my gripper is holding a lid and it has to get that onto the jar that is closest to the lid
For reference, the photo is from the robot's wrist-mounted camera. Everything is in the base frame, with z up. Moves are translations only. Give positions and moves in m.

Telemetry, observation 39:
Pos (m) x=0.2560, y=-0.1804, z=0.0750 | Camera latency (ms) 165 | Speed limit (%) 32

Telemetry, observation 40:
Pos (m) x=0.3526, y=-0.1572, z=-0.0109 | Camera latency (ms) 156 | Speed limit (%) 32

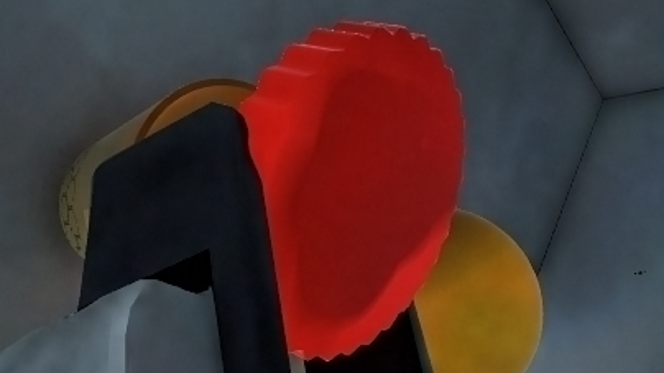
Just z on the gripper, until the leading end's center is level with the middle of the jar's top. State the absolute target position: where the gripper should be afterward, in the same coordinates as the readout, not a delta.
x=0.3526, y=-0.1572, z=-0.0434

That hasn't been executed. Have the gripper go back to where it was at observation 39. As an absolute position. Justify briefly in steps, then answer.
Now at x=0.3526, y=-0.1572, z=-0.0109
Move by x=-0.0966, y=-0.0232, z=0.0859
x: 0.3526 - 0.0966 = 0.2560
y: -0.1572 - 0.0232 = -0.1804
z: -0.0109 + 0.0859 = 0.0750
Answer: x=0.2560, y=-0.1804, z=0.0750
